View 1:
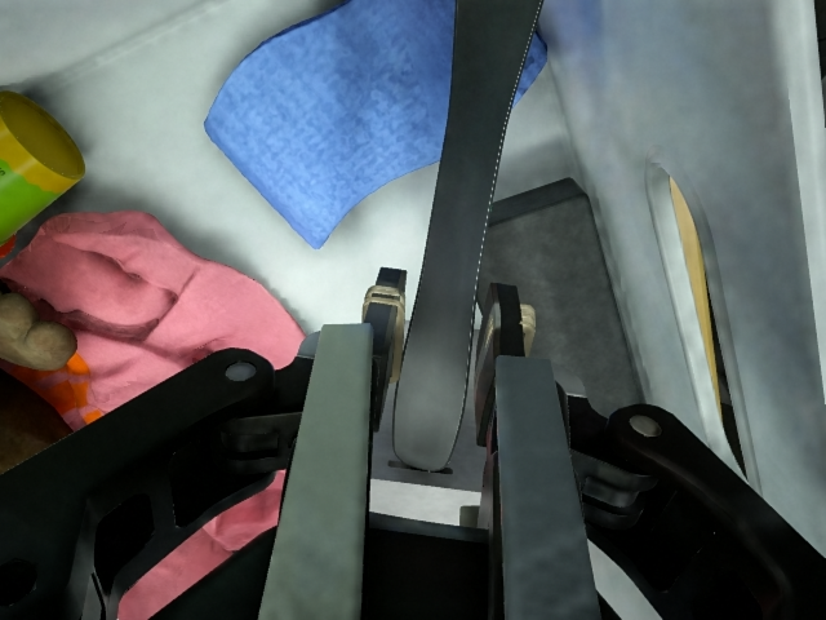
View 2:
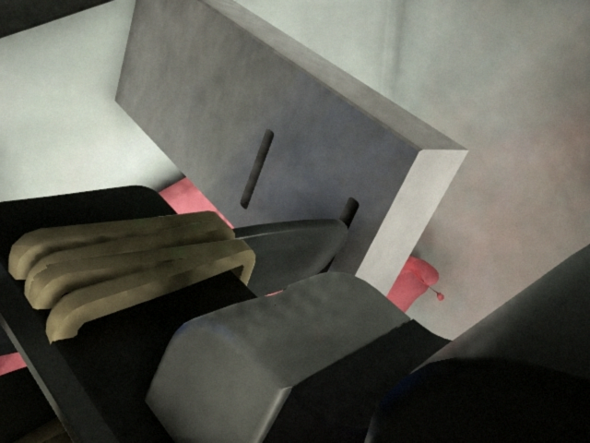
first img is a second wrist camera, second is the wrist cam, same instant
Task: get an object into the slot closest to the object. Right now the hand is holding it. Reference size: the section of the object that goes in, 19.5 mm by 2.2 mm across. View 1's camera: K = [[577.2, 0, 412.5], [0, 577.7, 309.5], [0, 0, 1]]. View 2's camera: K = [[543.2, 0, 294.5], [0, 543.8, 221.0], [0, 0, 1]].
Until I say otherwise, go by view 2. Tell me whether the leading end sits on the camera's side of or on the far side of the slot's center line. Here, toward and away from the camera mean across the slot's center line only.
Camera's side

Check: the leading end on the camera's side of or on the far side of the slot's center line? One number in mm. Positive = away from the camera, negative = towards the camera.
-0.7

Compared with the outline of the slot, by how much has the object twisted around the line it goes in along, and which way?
Clockwise, 12.1°.

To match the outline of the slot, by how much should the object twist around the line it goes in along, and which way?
Anticlockwise, 12.1°.

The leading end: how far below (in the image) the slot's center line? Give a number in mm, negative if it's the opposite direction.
1.5

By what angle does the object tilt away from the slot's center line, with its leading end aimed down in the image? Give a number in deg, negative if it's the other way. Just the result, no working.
-0.4

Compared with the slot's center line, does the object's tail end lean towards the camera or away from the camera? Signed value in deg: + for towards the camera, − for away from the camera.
0.8

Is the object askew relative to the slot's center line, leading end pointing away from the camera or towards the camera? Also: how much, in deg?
0.8° away
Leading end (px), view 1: (418, 467)
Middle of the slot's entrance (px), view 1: (420, 467)
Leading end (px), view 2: (334, 250)
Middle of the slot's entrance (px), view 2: (334, 242)
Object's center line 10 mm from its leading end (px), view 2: (298, 257)
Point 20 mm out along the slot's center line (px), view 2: (258, 255)
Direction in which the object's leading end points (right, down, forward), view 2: [0.70, -0.09, 0.70]
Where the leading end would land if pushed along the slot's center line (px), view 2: (338, 249)
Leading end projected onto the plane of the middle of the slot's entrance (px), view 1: (417, 470)

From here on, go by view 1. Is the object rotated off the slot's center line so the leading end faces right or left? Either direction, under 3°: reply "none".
none

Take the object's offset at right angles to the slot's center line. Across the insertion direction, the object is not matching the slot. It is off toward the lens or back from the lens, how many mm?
Toward the lens, 1.6 mm.

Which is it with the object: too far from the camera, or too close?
Too close to the camera, 1.6 mm.
